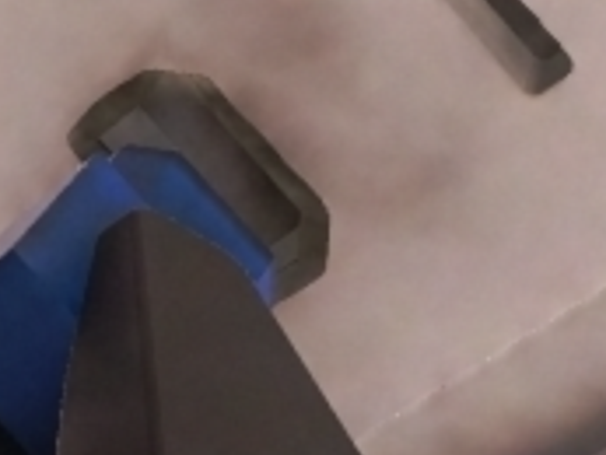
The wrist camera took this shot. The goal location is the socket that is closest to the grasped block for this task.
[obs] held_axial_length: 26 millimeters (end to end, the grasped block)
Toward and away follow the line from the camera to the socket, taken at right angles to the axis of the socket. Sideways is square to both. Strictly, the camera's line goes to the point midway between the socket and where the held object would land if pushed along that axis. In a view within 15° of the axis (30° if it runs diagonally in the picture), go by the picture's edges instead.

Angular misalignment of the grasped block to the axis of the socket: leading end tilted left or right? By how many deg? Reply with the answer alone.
right, 4 degrees
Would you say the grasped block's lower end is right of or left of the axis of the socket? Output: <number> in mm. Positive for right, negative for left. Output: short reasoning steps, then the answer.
Leading end at (190, 232), socket at (210, 189)
Gap along the axis ≈ 8.3 mm
Pushed straight in, it lands at (217, 188)
Its miss has a component of 5.7 px right
Scale that way ≈ 12.12 px/mm
Offset = 5.7 / 12.12 = 0.5 mm
Answer: 0.5
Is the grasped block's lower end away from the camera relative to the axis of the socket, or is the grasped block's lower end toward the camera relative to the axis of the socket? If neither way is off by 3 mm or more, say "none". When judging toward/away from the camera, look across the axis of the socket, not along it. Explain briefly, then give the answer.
Leading end at (190, 232), socket at (210, 189)
Gap along the axis ≈ 8.3 mm
Pushed straight in, it lands at (217, 188)
Its miss has a component of 5.5 px toward the camera
Scale that way ≈ 10.55 px/mm
Offset = 5.5 / 10.55 = 0.5 mm
Answer: none
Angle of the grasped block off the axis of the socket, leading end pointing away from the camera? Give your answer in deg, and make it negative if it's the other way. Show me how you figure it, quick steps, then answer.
If it were straight, the grasped block would be seen about 31° from end-on
It's seen about 35° from end-on
Its tail end leans 35 - 31 = 4° away from the camera, so its leading end points toward the camera
Answer: -4
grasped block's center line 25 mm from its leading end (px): (63, 396)
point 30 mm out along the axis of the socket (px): (99, 371)
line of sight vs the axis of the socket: 30 degrees
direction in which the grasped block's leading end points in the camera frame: [0.44, -0.49, 0.75]
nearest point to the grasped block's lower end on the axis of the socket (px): (182, 234)
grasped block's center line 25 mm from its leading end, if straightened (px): (94, 393)
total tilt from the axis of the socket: 6 degrees
